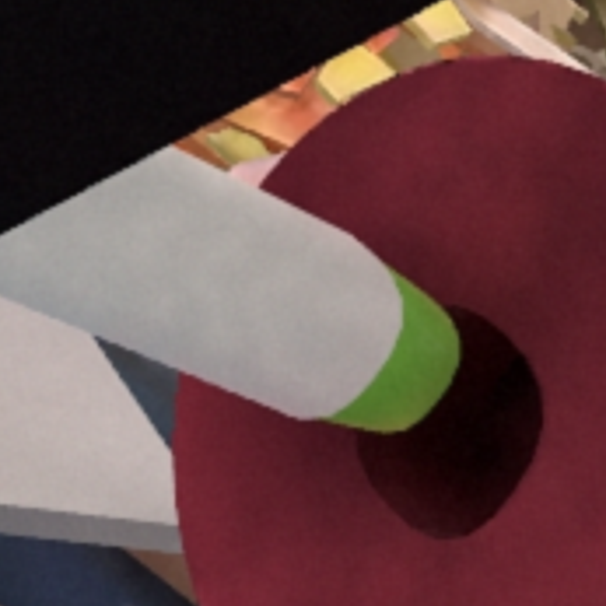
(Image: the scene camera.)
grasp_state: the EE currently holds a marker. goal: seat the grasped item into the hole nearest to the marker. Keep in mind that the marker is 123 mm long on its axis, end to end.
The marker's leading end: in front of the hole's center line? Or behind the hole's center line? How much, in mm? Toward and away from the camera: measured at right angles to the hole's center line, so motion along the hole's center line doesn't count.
behind, 2 mm

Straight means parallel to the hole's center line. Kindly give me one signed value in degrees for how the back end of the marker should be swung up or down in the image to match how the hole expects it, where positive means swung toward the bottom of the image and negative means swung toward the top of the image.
+8°

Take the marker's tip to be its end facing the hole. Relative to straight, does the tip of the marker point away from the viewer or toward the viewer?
away

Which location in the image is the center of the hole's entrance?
(446, 421)

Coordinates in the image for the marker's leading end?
(403, 362)

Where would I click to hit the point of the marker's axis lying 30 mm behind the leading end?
(132, 239)

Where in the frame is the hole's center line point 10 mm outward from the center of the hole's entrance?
(352, 405)

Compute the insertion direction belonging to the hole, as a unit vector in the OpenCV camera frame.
[0.67, 0.21, 0.71]

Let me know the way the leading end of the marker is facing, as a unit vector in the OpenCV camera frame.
[0.59, 0.34, 0.74]

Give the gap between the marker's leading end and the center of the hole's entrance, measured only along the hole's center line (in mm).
3 mm

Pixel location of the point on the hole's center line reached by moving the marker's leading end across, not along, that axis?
(419, 416)

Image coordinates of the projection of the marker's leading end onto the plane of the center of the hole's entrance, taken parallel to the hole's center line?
(430, 367)
